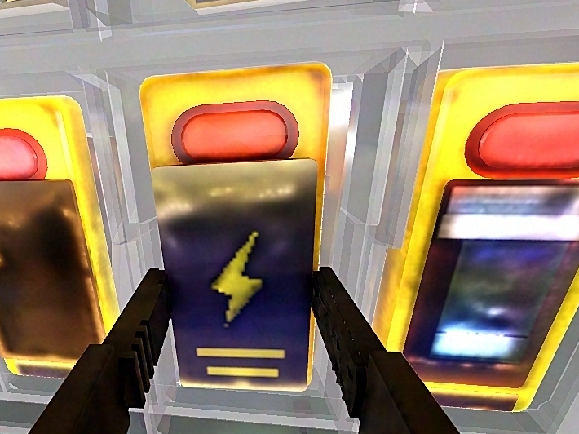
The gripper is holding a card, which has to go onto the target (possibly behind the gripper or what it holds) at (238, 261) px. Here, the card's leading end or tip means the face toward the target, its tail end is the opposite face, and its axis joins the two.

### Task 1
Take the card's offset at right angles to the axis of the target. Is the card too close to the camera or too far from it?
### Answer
Too far
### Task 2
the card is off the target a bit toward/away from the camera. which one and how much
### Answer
away, 5 mm
